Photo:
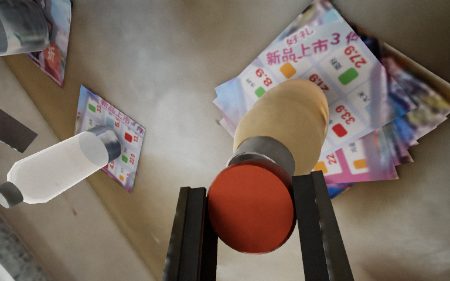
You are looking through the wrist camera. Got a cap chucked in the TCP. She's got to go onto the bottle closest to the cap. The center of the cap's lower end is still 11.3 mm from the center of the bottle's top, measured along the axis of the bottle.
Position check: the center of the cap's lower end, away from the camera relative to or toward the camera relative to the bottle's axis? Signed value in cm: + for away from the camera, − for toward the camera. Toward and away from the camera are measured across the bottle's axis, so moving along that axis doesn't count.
+0.07
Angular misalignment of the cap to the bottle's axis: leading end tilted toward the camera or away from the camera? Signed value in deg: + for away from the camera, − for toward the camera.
+26
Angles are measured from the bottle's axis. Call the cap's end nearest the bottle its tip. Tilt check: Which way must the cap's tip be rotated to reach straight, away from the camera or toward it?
The tip must be rotated 26° toward the camera.
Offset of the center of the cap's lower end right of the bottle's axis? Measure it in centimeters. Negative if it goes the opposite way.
+0.53
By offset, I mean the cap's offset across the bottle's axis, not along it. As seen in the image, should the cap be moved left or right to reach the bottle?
Left
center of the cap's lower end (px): (257, 198)
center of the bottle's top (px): (255, 179)
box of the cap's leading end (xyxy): [219, 158, 298, 238]
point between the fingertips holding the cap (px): (251, 189)
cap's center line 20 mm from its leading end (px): (248, 208)
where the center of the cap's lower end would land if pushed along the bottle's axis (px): (263, 185)
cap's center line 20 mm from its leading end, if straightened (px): (243, 226)
